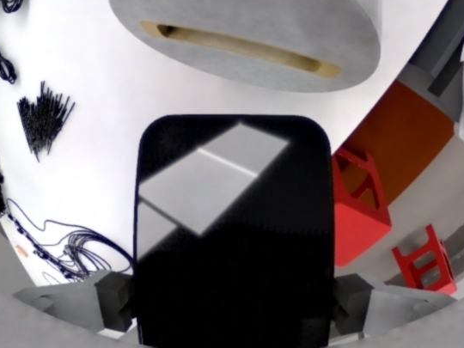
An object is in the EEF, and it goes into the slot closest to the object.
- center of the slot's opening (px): [236, 45]
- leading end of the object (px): [234, 116]
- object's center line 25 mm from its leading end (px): [234, 182]
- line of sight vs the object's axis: 68 deg
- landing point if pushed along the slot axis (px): [255, 43]
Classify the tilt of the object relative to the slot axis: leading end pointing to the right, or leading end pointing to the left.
left
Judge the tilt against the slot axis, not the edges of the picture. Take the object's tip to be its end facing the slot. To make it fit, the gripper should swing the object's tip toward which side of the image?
Right
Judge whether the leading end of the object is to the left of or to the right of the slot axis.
right
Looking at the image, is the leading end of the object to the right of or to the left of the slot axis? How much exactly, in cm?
0.8 cm right
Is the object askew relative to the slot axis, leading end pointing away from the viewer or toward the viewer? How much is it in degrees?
16 deg away
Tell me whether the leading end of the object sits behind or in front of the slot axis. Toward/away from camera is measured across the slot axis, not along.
in front
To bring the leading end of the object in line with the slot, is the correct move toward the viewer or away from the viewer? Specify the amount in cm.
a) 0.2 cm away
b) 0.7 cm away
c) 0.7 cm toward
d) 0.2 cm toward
b
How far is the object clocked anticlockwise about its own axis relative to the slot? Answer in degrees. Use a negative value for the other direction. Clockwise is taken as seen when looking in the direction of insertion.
0
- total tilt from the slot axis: 20 deg
